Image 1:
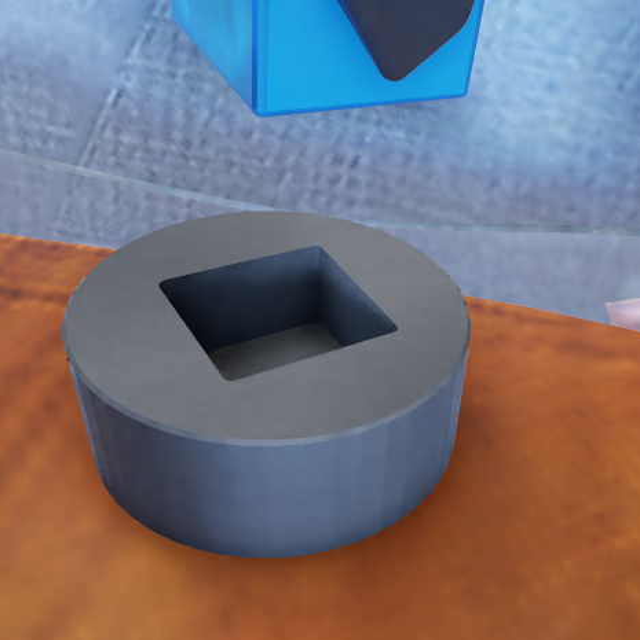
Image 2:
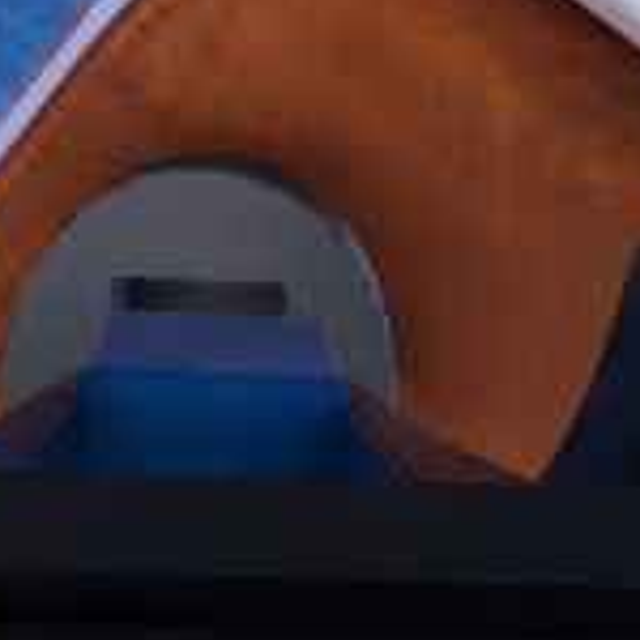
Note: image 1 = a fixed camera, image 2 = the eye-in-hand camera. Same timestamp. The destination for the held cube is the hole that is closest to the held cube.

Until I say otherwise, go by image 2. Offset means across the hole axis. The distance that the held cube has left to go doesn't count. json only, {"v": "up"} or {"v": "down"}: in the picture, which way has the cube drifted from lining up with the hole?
{"v": "up"}

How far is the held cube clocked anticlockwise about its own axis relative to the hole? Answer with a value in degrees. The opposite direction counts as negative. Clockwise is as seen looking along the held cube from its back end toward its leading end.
-1.7

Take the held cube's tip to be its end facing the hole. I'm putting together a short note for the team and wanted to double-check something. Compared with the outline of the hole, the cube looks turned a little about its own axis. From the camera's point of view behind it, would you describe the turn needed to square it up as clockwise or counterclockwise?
Counterclockwise

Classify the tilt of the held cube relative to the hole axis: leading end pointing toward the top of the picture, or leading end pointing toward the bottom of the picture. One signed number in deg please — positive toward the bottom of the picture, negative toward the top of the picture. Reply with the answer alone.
1.0

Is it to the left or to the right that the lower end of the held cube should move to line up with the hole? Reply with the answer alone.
left

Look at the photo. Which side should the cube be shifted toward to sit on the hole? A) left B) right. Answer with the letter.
A

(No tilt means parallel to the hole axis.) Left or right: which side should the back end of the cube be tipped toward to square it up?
Left

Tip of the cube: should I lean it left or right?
Right.

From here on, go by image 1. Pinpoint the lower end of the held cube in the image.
(319, 58)

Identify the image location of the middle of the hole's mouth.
(277, 305)

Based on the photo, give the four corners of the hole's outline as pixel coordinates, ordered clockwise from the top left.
(155, 281), (318, 244), (400, 329), (225, 383)

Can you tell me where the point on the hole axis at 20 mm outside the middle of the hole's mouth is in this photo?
(273, 197)

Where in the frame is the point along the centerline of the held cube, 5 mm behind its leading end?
(321, 20)

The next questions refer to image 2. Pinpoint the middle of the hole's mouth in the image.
(195, 381)

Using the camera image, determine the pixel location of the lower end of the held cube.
(211, 440)

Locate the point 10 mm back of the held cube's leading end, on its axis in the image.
(210, 467)

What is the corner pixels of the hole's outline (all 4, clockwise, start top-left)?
(110, 276), (285, 282), (285, 491), (102, 482)

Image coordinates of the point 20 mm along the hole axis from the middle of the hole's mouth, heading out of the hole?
(181, 421)

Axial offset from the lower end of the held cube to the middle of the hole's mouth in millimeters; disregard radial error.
42.4 mm

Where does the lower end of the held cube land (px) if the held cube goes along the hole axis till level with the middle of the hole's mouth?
(234, 351)

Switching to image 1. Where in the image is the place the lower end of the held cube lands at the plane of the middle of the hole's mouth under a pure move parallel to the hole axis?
(319, 318)

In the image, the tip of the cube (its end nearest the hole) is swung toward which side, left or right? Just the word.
left

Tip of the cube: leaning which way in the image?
Left
